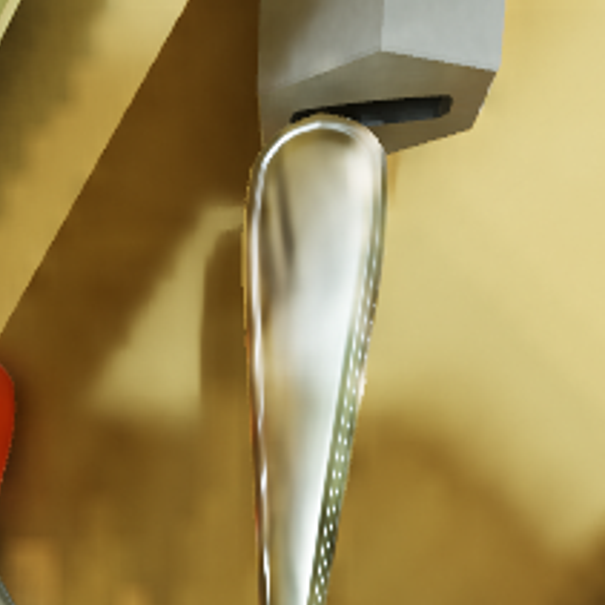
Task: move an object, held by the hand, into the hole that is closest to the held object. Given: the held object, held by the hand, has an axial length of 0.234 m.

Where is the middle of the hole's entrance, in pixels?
[369, 113]
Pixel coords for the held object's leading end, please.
[320, 121]
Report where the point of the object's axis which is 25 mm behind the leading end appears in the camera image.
[310, 289]
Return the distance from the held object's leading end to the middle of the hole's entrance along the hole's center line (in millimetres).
3.2
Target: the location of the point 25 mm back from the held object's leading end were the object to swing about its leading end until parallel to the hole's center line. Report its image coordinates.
[313, 289]
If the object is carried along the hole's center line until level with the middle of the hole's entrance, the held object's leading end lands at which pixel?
[321, 98]
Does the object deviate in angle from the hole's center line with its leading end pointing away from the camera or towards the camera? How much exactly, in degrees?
0°
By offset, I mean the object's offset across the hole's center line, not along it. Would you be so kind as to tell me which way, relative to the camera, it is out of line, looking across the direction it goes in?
Toward the camera
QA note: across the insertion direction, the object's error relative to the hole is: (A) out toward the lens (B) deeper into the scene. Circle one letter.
A
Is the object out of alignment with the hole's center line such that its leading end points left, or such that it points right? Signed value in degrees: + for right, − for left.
1
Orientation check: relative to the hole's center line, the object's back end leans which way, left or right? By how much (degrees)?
1° left
